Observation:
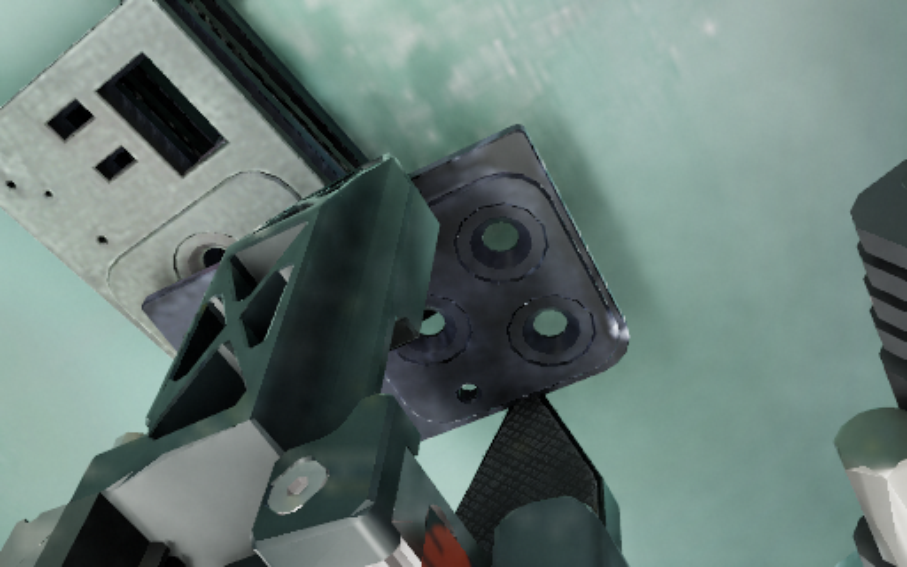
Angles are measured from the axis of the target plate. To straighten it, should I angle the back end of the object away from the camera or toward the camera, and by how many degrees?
Away from the camera, 2.3 degrees

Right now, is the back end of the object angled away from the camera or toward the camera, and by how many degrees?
Toward the camera, 2.3 degrees

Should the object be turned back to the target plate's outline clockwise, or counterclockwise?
counterclockwise

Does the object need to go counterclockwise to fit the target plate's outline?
Yes

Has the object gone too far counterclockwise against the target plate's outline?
No

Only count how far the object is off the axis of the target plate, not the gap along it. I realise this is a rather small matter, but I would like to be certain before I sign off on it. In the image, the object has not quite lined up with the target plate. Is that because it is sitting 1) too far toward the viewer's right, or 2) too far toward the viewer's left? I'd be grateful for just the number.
1
